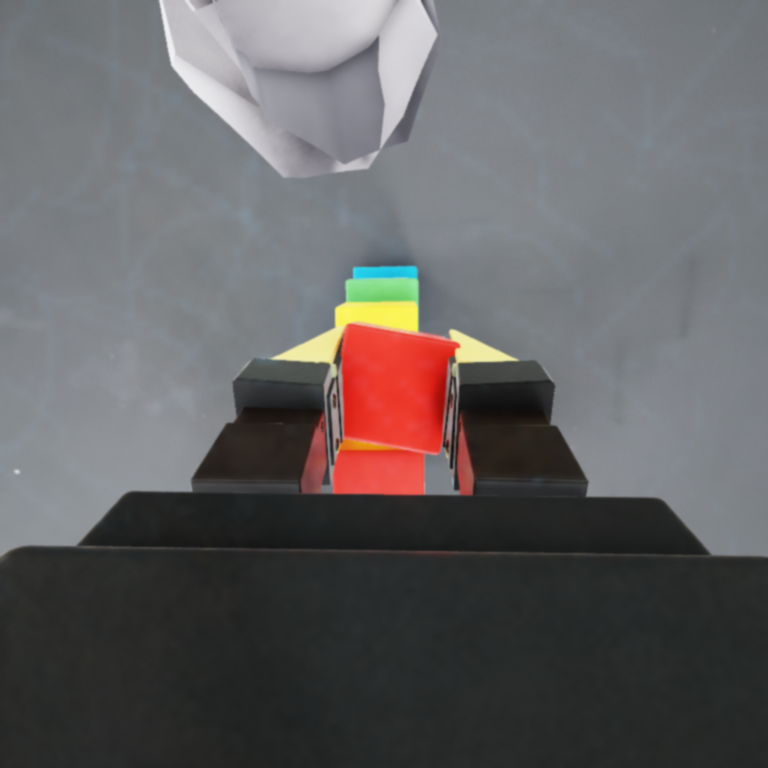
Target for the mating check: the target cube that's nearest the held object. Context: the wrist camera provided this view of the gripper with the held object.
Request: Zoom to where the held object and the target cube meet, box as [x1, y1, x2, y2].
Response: [260, 240, 500, 480]
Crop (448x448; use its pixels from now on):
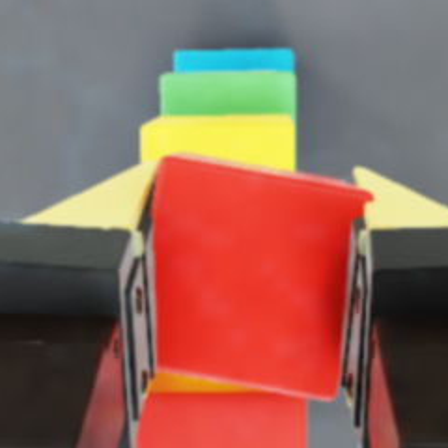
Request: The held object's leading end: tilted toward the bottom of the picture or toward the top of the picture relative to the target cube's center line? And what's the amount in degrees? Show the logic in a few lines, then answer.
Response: Leading end at (249, 254)
20 mm back along its center line: (249, 271)
If it were straight, that would be at (247, 281)
The difference has a component of 10.0 px toward the top of the picture
At about 6.6 px/mm, that's 10.0 / 6.6 = 1.5 mm
Its tail end leans asin(1.5 / 20) = 4° that way, so its leading end points toward the bottom of the picture
So: Down, 4°
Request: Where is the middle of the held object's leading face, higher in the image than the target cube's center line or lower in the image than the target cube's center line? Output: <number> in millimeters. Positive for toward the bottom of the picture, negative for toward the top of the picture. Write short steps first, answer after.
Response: Leading end at (249, 254), target cube at (218, 201)
Gap along the axis ≈ 28.2 mm
Pushed straight on, it lands at (252, 225)
Its miss has a component of 23.8 px toward the bottom of the picture
Scale that way ≈ 5.06 px/mm
Offset = 23.8 / 5.06 = 4.7 mm
So: +4.7
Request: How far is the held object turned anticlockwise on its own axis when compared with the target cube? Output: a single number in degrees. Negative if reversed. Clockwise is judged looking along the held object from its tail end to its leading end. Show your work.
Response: Across its leading end, its midline runs from (161, 238) to (337, 270)
Matched to the target cube, that would run from (160, 255) to (339, 253)
So it's rolled about 11° clockwise
So: -11
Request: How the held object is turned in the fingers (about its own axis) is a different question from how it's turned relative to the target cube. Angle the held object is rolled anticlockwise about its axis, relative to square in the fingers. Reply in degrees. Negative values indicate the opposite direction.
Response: -10
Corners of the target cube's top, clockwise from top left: (138, 124), (296, 122), (295, 276), (143, 277)
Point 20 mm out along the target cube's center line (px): (212, 218)
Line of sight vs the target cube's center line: 9°
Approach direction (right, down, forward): [0.04, -0.21, 0.98]
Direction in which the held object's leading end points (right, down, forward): [0.02, -0.14, 0.99]
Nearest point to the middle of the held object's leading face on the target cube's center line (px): (209, 226)
